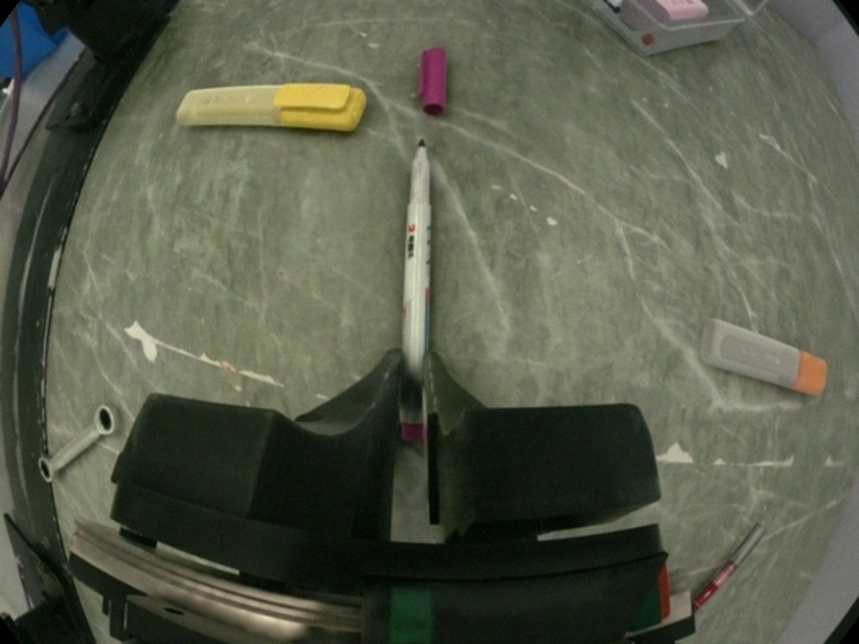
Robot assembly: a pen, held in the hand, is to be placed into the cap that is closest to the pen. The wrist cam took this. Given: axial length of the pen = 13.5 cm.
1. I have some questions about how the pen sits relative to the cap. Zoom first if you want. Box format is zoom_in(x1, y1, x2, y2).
zoom_in(350, 90, 480, 220)
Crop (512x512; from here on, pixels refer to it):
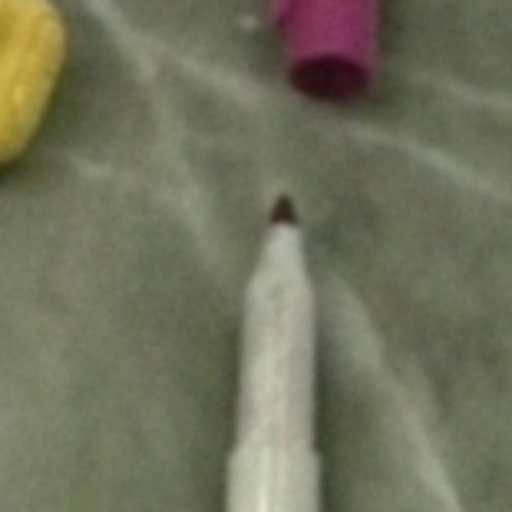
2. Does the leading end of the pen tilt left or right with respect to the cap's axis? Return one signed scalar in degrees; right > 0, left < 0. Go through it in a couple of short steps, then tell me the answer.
Leading end at [284, 194]
30 mm back along its center line: [275, 415]
If it were straight, that would be at [274, 417]
The difference has a component of 0.7 px right
At about 8.89 px/mm, that's 0.7 / 8.89 = 0.1 mm
Its back end leans asin(0.1 / 30) = 0° that way
Answer: 0
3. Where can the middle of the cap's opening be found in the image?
[329, 77]
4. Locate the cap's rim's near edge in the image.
[331, 56]
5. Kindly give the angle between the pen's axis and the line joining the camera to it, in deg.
57°
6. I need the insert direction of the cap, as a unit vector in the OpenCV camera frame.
[0.03, -1.00, 0.05]
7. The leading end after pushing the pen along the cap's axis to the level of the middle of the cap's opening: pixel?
[289, 83]
